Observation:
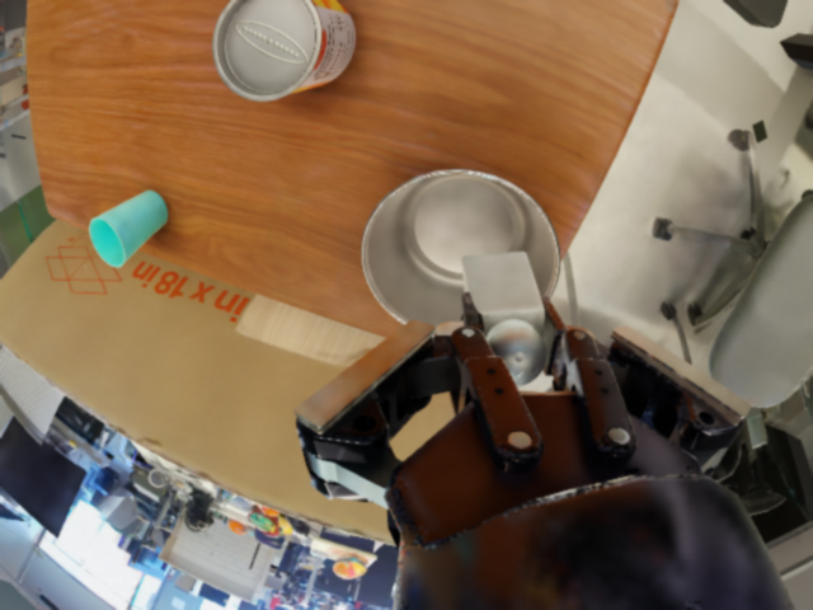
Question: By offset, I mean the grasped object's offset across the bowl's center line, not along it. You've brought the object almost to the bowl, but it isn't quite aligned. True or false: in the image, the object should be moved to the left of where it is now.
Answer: True
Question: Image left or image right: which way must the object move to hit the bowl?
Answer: Image left
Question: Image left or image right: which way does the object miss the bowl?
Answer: Image right
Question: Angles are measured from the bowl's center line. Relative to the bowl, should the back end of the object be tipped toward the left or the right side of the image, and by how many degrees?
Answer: Toward the left side, 6.1 degrees
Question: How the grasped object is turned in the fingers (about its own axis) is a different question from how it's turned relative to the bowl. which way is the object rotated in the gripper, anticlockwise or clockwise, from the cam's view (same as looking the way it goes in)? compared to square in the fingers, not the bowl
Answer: anticlockwise
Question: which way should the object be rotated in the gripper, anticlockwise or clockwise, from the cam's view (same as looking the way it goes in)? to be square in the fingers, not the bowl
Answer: clockwise
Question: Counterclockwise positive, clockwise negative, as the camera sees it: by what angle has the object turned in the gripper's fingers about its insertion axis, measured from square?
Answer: 7.8°
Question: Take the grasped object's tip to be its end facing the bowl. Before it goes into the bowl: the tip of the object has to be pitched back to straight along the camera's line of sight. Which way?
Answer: Toward the lens
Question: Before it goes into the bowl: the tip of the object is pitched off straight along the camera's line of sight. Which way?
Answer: Away from the lens
